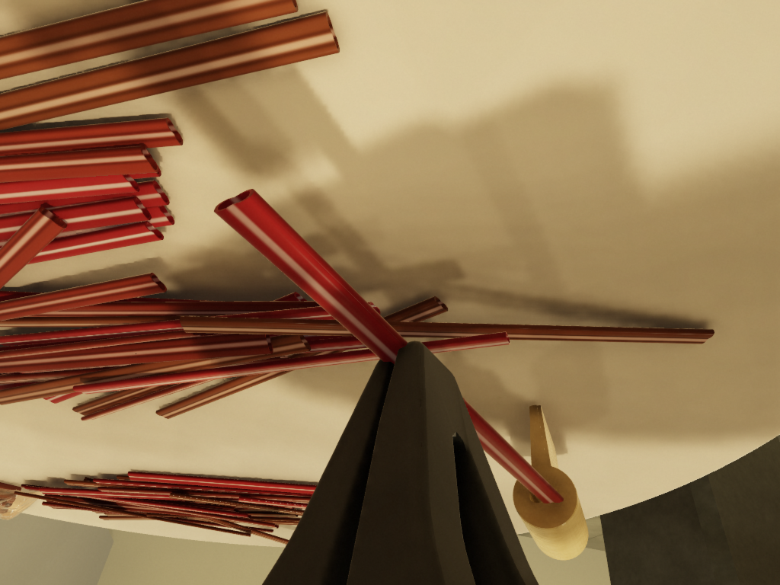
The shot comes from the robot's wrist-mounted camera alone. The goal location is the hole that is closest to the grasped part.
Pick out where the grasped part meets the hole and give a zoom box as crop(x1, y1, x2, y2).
crop(510, 450, 610, 550)
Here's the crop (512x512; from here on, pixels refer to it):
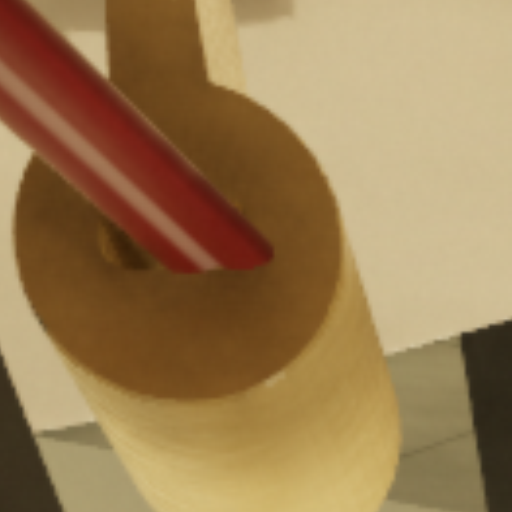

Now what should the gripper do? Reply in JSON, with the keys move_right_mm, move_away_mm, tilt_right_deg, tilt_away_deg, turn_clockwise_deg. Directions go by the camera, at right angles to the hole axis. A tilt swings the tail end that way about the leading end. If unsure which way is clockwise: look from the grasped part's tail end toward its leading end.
{"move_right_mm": -1.7, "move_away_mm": 3.3, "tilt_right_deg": 9, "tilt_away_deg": 0, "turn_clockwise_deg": 0}

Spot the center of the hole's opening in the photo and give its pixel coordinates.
(173, 232)

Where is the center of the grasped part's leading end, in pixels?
(217, 254)

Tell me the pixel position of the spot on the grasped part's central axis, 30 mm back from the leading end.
(34, 83)

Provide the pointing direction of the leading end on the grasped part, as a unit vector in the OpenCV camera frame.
[0.50, 0.54, 0.68]

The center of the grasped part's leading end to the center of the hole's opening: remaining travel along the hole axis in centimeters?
0.4 cm

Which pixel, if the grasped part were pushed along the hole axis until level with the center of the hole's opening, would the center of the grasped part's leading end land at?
(227, 279)

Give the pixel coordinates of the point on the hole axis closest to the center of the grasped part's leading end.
(162, 207)
